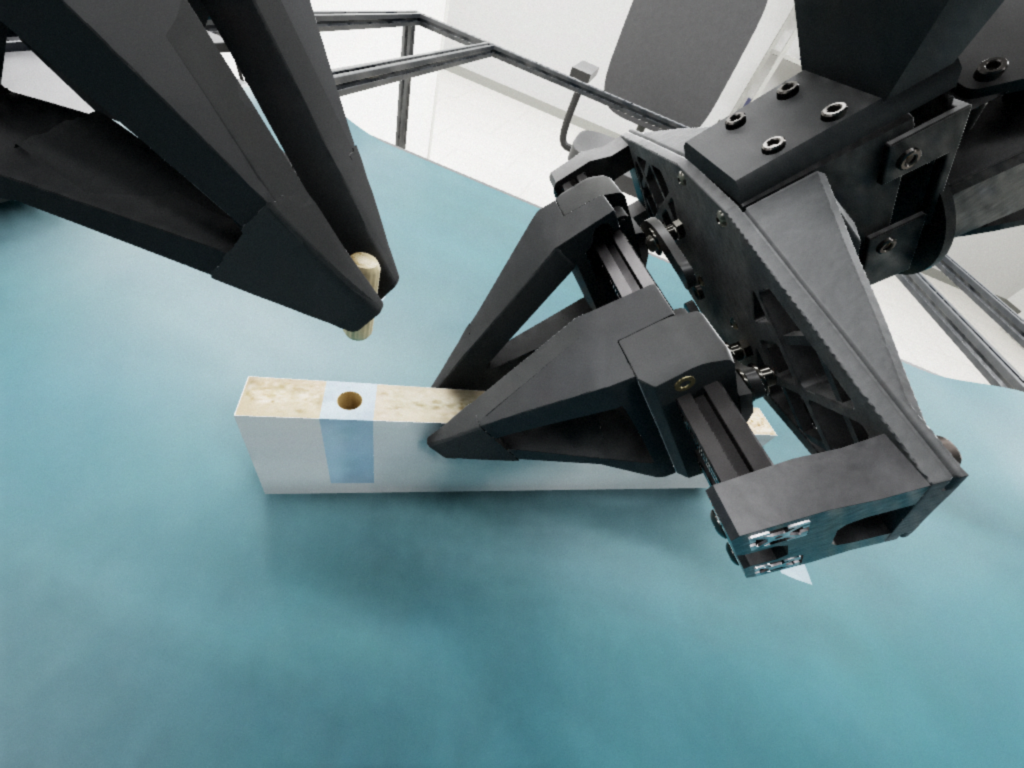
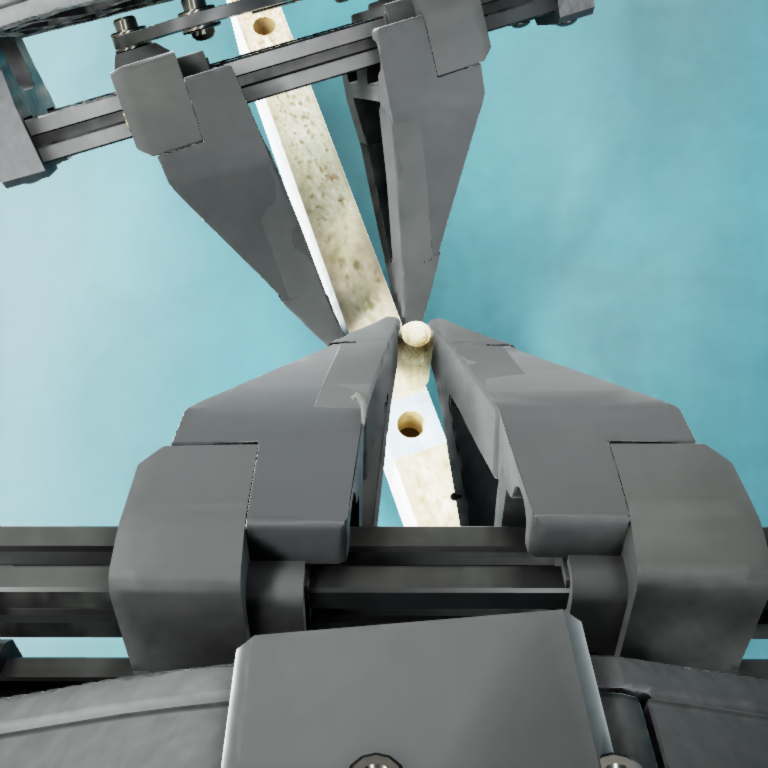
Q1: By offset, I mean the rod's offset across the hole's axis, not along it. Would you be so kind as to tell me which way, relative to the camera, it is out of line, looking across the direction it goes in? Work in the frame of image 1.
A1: Toward the camera
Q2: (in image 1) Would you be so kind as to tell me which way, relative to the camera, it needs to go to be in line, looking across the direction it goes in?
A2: Away from the camera
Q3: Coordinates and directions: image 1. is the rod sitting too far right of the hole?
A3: yes
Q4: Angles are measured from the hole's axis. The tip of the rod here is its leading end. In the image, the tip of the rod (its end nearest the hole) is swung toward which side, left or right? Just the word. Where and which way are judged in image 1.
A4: left
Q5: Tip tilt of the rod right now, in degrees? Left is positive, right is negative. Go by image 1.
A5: +3°
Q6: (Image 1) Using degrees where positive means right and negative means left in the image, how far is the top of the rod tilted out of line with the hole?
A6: 3°
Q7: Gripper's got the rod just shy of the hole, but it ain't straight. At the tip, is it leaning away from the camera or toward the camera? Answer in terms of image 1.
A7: Away
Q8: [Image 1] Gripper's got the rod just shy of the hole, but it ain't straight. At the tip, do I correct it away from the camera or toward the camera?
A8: Toward
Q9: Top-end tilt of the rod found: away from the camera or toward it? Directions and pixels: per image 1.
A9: The top end is tilted 2° toward the camera.
